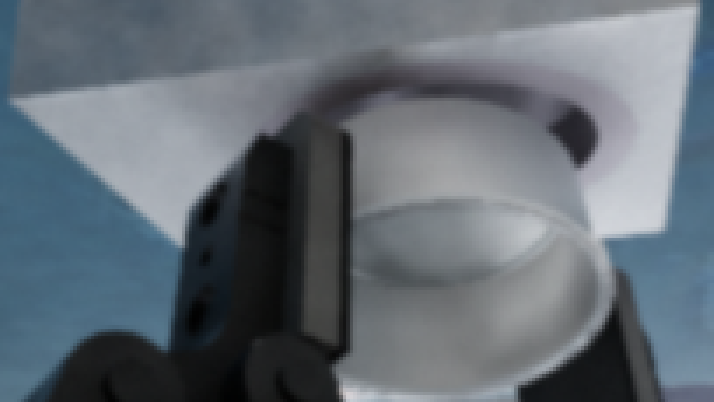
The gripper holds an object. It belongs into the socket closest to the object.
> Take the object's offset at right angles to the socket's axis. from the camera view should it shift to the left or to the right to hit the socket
to the right

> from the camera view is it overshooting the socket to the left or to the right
to the left

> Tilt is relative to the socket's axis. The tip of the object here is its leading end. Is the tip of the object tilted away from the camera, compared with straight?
Yes

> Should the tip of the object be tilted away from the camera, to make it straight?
No

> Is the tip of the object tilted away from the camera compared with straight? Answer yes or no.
yes
